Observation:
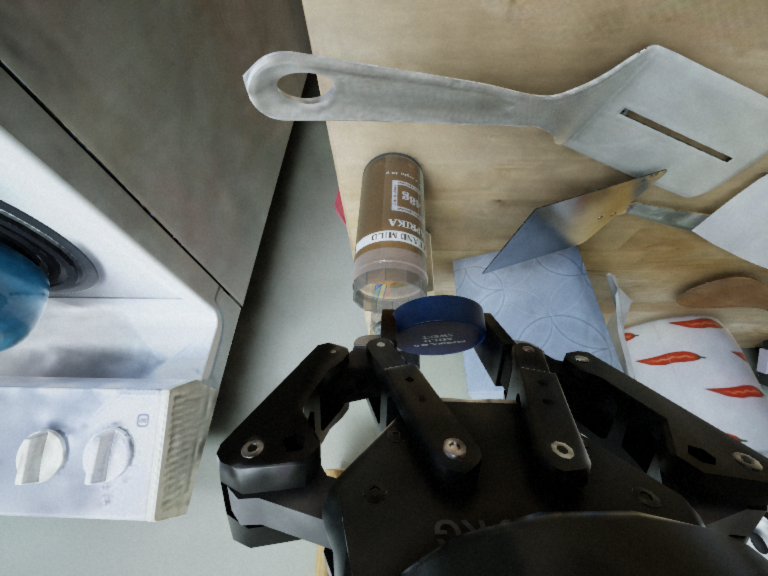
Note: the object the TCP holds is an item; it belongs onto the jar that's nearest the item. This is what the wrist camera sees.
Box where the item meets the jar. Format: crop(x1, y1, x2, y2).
crop(320, 160, 570, 410)
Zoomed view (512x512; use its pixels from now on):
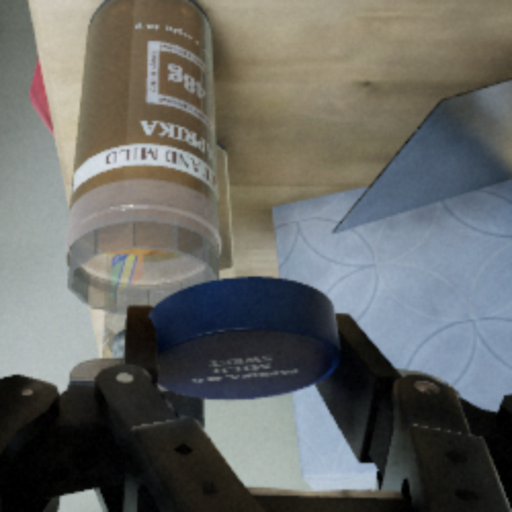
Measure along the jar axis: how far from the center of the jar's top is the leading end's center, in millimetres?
12.6 mm
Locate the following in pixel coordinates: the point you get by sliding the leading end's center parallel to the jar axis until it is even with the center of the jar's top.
[235, 279]
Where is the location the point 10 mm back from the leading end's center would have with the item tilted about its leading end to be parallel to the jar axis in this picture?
[240, 358]
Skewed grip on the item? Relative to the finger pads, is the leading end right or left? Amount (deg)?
1° left
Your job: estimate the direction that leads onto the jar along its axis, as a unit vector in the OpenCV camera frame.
[0.02, -0.87, 0.49]
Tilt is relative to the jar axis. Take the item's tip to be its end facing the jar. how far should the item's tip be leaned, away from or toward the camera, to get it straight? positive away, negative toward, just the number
-2°
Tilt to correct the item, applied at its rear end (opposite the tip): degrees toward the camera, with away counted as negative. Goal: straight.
-2°
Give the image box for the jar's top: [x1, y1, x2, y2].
[67, 246, 218, 316]
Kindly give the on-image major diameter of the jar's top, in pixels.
151
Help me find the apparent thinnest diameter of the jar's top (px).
70
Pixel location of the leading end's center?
[238, 322]
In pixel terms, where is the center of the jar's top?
[142, 285]
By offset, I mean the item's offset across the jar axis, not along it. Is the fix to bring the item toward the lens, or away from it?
Away from the lens, 2.0 mm.
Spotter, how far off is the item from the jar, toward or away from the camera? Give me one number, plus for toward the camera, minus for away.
+2.0 mm
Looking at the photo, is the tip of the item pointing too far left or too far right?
It's pointing too far left.
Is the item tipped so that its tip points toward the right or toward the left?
Its tip points toward the left.
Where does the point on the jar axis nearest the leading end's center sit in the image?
[141, 326]
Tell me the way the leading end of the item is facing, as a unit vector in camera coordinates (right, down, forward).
[0.00, -0.85, 0.52]
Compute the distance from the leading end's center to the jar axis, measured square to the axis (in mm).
25.6
